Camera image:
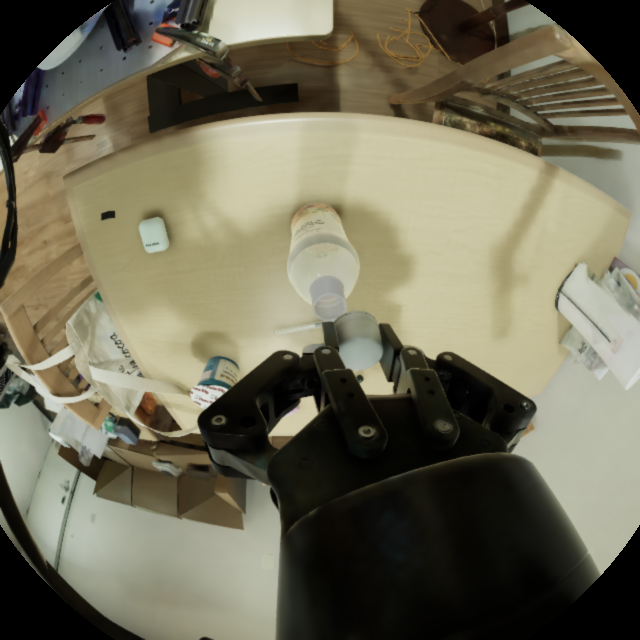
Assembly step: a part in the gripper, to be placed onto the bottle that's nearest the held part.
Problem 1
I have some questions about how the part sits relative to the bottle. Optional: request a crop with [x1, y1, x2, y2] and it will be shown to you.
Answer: [290, 250, 430, 390]
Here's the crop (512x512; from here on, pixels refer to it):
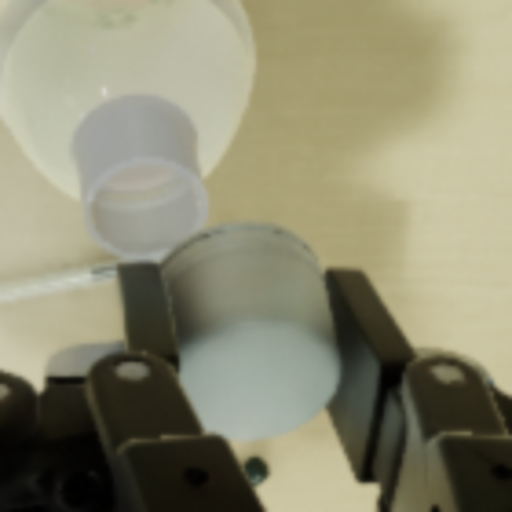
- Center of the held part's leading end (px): (235, 288)
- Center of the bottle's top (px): (146, 211)
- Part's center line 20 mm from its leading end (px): (249, 367)
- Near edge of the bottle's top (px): (133, 158)
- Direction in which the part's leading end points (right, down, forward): [-0.02, -0.62, 0.78]
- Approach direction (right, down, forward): [-0.06, -0.61, 0.79]
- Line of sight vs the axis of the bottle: 36°
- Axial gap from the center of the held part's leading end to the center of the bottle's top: 22.9 mm
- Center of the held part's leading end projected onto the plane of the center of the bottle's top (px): (216, 214)
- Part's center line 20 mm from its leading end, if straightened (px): (255, 365)
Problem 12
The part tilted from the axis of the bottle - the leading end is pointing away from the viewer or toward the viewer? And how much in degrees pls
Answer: 0°
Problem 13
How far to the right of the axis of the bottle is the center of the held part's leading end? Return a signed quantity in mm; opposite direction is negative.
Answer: 13.4
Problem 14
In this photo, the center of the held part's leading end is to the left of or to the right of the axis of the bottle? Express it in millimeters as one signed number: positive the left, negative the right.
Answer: -13.4
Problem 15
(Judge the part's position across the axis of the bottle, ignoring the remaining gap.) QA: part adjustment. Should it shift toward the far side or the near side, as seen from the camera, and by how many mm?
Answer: Near side, 4.4 mm
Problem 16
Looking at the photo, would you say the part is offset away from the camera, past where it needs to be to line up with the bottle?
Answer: Yes
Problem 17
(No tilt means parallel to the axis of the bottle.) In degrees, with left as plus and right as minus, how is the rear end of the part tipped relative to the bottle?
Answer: +3°
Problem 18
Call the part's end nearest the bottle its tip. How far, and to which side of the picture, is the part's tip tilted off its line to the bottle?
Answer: 3° to the right
